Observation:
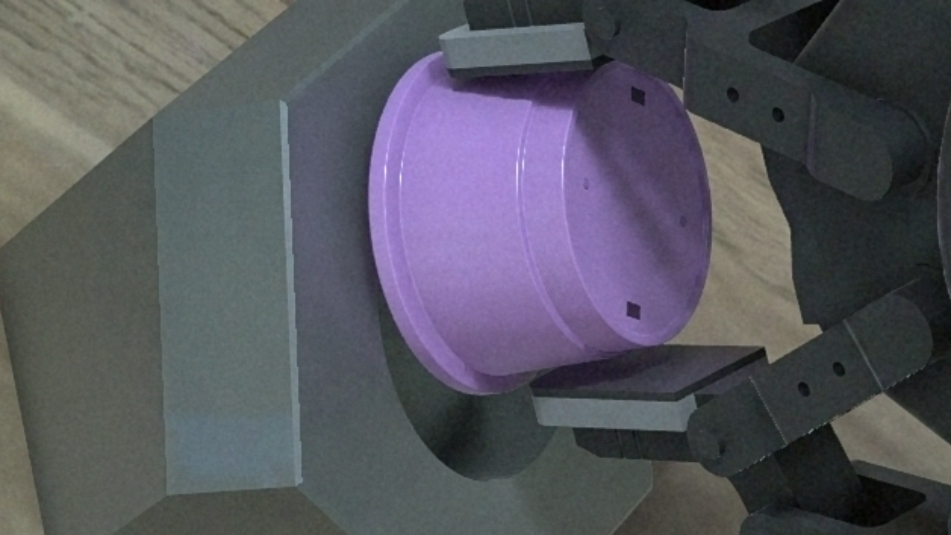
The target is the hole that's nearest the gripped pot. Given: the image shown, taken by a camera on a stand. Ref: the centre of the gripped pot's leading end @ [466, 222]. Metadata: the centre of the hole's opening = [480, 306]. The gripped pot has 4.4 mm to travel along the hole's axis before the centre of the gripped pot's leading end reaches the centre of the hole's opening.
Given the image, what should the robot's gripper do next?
Move the gripped pot 14.2 mm toward the bottom of the picture and 7.9 mm away from the viewer. Then slide it straight in.
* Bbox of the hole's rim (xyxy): [377, 130, 576, 482]
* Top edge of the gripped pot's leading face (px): [448, 50]
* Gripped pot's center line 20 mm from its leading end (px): [567, 210]
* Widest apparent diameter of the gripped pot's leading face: 345 px
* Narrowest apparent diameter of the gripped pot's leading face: 188 px
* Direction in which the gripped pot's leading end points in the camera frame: [-0.84, 0.07, 0.53]
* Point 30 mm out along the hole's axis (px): [629, 291]
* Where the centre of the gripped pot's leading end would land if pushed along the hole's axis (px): [445, 225]
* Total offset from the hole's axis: 16.3 mm
